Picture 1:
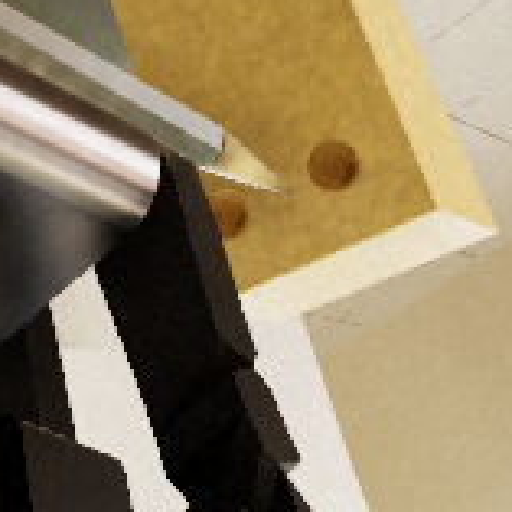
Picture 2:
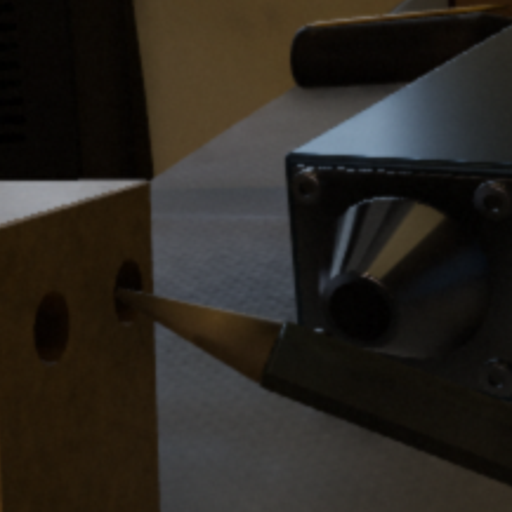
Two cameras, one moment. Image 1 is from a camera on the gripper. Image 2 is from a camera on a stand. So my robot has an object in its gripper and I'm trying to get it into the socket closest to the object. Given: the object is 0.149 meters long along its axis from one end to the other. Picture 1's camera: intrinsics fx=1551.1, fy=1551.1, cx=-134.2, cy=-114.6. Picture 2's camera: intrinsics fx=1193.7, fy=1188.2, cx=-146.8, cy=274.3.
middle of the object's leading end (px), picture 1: [290, 193]
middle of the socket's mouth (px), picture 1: [332, 165]
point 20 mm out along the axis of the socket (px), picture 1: [267, 139]
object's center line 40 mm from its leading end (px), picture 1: [78, 74]
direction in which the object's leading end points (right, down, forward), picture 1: [0.82, 0.47, 0.33]
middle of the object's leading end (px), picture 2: [117, 292]
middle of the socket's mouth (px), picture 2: [52, 328]
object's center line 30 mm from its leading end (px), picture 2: [414, 406]
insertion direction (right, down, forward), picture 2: [-0.80, -0.04, 0.59]
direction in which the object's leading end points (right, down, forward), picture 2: [-0.88, -0.36, 0.32]
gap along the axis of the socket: 5 mm
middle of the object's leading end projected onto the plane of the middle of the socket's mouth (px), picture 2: [76, 290]
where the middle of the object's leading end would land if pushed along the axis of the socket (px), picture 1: [304, 198]
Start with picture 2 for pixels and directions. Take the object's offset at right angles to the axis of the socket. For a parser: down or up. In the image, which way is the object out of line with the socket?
up
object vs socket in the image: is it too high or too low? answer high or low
high
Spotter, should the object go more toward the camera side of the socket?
Yes
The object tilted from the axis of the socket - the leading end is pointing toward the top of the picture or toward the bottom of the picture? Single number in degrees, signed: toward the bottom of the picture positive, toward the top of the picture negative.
-18
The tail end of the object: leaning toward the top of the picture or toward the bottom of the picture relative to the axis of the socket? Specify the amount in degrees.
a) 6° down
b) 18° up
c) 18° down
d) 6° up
c
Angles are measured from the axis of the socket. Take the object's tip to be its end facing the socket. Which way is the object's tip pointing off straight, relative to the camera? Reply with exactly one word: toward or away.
toward
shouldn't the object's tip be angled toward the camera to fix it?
no
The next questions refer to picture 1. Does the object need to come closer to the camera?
Yes.
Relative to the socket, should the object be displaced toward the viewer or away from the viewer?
Toward the viewer
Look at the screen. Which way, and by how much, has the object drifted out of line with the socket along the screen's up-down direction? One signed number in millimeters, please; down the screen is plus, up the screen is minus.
+6 mm
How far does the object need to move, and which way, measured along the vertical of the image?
6 mm toward the top
